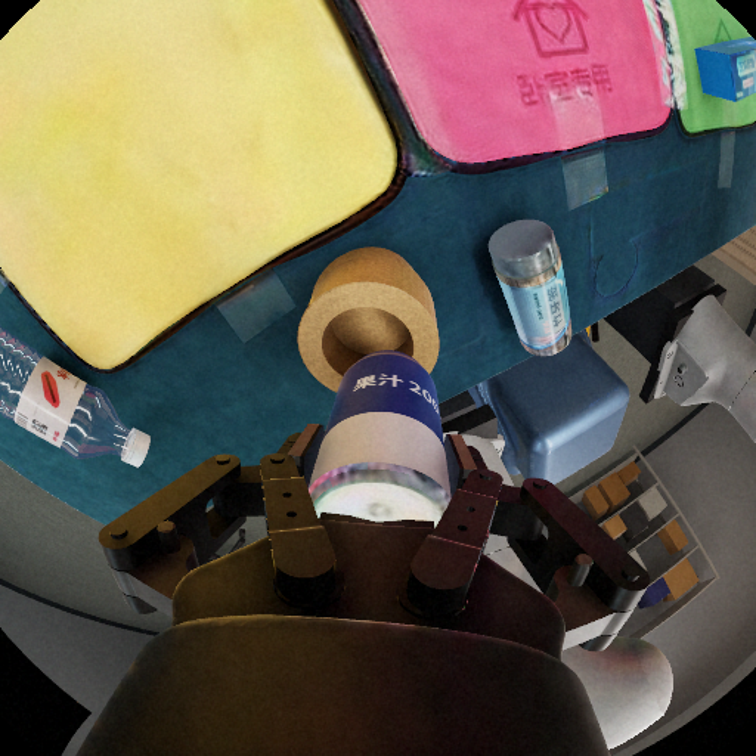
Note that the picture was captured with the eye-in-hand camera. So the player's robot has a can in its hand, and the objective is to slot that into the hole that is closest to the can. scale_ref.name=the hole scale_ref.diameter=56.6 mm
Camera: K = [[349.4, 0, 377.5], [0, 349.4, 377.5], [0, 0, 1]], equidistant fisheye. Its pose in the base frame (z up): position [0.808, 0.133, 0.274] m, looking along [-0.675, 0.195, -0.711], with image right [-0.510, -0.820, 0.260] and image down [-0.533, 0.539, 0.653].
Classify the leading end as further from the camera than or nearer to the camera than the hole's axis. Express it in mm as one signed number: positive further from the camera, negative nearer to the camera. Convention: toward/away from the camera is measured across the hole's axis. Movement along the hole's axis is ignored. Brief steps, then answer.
Leading end at (388, 387), hole at (367, 348)
Gap along the axis ≈ 18.3 mm
Pushed straight in, it lands at (389, 369)
Its miss has a component of 18.5 px further from the camera
Scale that way ≈ 1.3 px/mm
Offset = 18.5 / 1.3 = 14.2 mm
So: +14.2
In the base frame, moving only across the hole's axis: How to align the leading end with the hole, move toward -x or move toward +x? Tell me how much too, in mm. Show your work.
Move to the right ≈ -14.9 mm, along [-0.57, -0.76, 0.32]
Move further from the camera ≈ -14.3 mm, along [-0.80, 0.60, 0.03]
x: -14.9 × -0.57 + -14.3 × -0.8 = 19.9 mm
So: 19.9 mm +x
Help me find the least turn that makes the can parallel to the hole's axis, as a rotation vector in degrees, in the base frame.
[-5, -8, 3]
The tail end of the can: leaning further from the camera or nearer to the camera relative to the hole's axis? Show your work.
If it were straight, the can would be seen about 41° from end-on
It's seen about 31° from end-on
Its tail end leans 41 - 31 = 10° nearer to the camera, so its leading end points further from the camera
So: nearer
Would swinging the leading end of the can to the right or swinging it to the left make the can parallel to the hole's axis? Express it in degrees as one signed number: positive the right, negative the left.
-1
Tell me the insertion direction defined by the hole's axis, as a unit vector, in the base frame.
[-0.22, -0.24, -0.95]
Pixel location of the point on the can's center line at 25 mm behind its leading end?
(386, 411)
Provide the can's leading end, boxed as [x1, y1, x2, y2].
[347, 350, 429, 421]
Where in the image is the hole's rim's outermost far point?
(364, 383)
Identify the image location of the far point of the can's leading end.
(383, 420)
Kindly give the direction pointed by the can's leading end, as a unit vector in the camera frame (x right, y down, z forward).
[0.06, -0.48, 0.87]
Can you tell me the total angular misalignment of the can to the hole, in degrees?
10
